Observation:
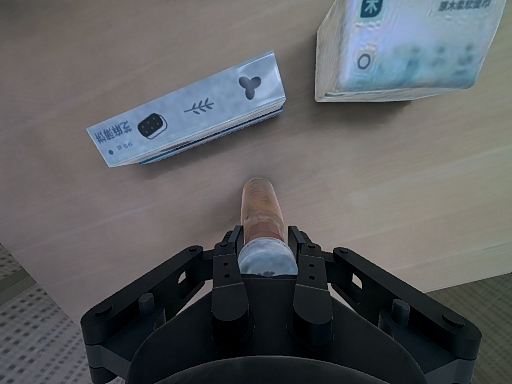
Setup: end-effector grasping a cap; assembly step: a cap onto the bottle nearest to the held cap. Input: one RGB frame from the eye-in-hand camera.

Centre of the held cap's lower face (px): (266, 263)
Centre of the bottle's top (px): (264, 248)
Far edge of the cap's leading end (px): (267, 289)
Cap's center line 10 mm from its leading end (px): (266, 272)
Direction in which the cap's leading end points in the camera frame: [0.02, -0.16, 0.99]
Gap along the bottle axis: 21.5 mm
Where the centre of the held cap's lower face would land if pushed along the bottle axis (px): (264, 245)
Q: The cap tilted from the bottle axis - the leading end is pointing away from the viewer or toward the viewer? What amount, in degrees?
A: 8° away
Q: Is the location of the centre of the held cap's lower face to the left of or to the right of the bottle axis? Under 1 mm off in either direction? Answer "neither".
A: neither
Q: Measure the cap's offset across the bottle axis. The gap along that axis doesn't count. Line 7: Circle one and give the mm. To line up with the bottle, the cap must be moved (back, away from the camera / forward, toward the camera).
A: Back, away from the camera, 3.2 mm
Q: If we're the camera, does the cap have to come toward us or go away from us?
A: away from us
